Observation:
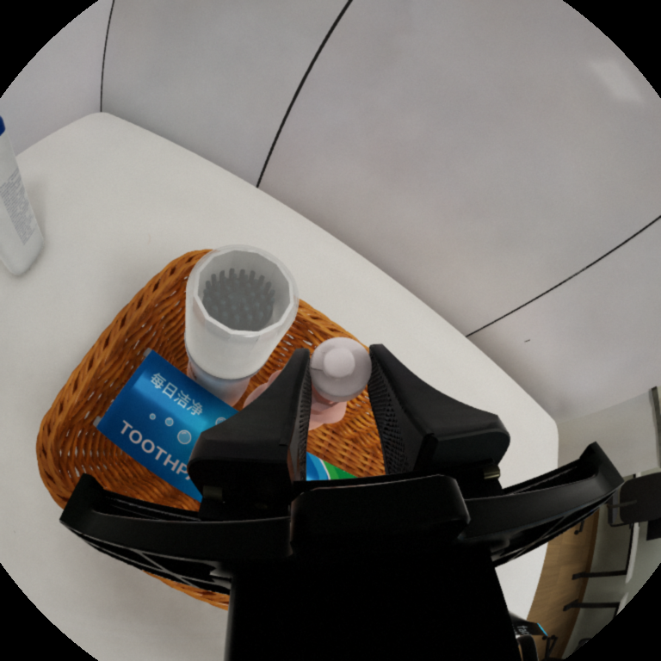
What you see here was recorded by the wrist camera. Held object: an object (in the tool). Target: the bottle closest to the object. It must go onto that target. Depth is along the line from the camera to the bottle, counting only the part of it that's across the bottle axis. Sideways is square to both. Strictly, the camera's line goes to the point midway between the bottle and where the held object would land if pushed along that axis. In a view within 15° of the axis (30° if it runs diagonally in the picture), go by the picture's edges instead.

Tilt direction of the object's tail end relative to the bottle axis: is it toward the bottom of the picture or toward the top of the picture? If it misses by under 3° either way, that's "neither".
Up
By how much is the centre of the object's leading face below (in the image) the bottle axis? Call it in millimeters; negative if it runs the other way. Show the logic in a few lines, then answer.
Leading end at (339, 375), bottle at (328, 386)
Gap along the axis ≈ 11.4 mm
Pushed straight on, it lands at (328, 381)
Its miss has a component of 4.2 px toward the top of the picture
Scale that way ≈ 2.07 px/mm
Offset = 4.2 / 2.07 = 2.0 mm
Final answer: -2.0
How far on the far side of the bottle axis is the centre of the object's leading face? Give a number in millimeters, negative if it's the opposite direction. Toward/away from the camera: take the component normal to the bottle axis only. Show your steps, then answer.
Leading end at (339, 375), bottle at (328, 386)
Gap along the axis ≈ 11.4 mm
Pushed straight on, it lands at (328, 381)
Its miss has a component of 2.8 px further from the camera
Scale that way ≈ 1.8 px/mm
Offset = 2.8 / 1.8 = 1.6 mm
Final answer: 1.6
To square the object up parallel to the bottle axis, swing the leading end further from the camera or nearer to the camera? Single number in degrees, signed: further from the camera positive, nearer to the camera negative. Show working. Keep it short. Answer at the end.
Leading end at (339, 375)
10 mm back along its center line: (340, 368)
If it were straight, that would be at (350, 368)
The difference has a component of 7.7 px nearer to the camera
At about 1.98 px/mm, that's 7.7 / 1.98 = 3.9 mm
Its tail end leans asin(3.9 / 10) = 23° that way, so its leading end points further from the camera
Final answer: -23
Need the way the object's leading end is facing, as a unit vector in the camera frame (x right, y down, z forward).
[0.01, 0.42, 0.91]
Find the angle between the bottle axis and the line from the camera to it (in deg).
29
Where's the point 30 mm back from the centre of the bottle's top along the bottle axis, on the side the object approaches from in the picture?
(361, 368)
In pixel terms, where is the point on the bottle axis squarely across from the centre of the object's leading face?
(339, 380)
